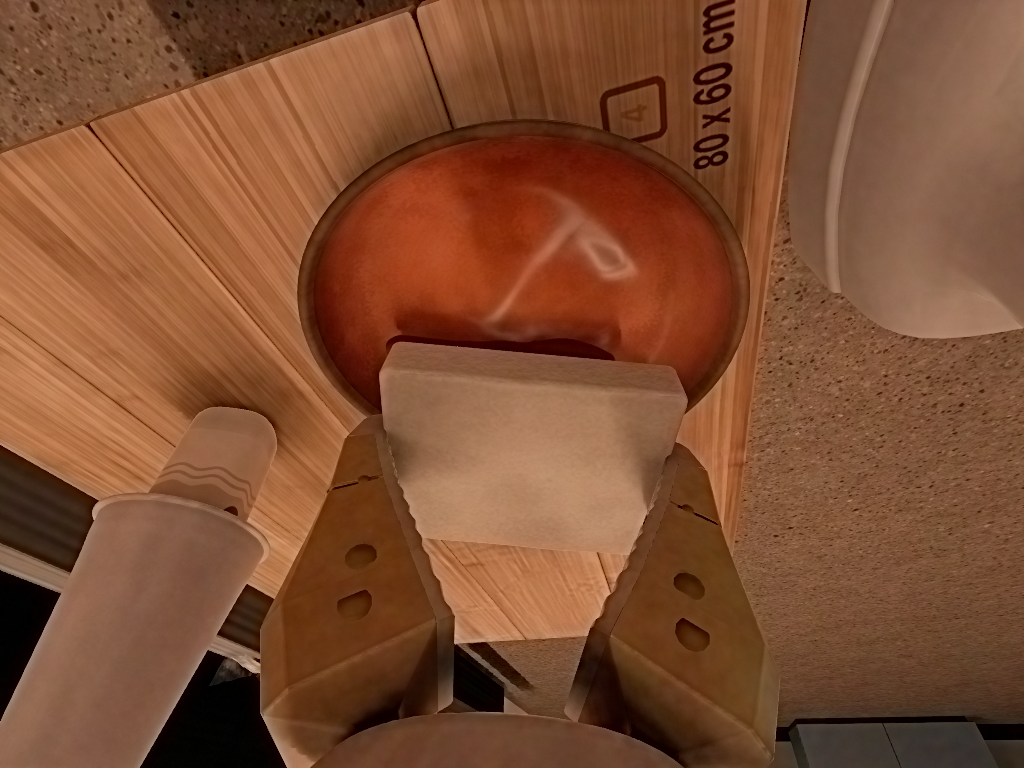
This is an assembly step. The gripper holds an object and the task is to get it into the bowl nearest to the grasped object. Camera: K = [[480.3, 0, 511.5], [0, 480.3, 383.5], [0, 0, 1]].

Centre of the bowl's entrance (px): [520, 349]
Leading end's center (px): [526, 440]
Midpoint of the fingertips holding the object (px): [524, 436]
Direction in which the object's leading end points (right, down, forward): [0.04, -0.56, 0.82]
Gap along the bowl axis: 0.0630 m
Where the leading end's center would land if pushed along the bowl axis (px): [526, 329]
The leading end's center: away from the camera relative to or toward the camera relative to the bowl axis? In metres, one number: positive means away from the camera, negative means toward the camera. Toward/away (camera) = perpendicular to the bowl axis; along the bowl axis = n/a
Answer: -0.0126
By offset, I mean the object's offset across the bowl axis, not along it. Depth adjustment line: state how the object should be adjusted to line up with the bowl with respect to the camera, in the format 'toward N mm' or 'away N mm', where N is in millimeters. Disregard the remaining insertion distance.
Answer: away 12.6 mm
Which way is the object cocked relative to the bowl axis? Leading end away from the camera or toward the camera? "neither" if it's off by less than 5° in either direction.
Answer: Away
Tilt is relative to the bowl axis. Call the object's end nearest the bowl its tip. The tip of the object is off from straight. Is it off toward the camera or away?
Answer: away
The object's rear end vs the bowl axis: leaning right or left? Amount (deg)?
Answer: Left, 1°
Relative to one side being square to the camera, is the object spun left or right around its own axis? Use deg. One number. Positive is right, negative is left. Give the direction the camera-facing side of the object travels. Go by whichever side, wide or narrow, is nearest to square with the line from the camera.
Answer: 4
